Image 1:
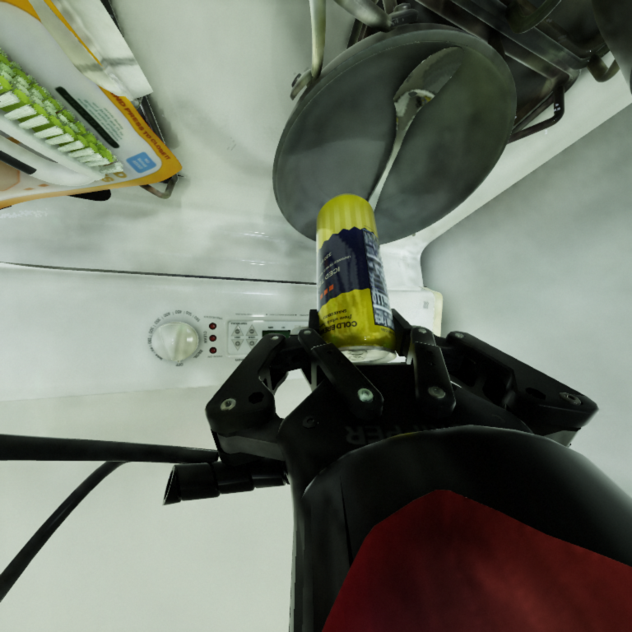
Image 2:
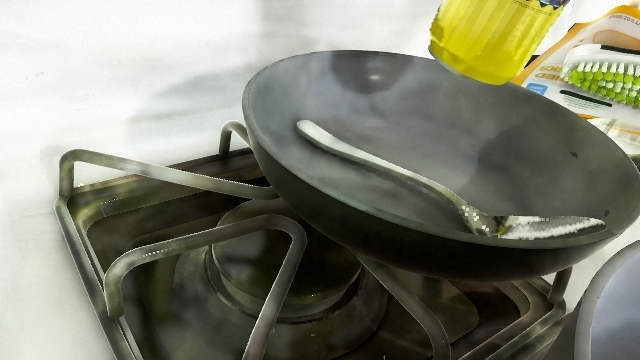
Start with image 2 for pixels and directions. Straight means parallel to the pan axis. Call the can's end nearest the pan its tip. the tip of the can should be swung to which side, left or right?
right
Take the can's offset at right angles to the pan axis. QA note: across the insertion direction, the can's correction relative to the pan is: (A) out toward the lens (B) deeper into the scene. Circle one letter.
A
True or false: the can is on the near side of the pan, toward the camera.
False
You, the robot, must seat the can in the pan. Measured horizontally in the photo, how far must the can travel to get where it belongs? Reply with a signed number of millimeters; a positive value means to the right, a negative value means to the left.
-6.0 mm
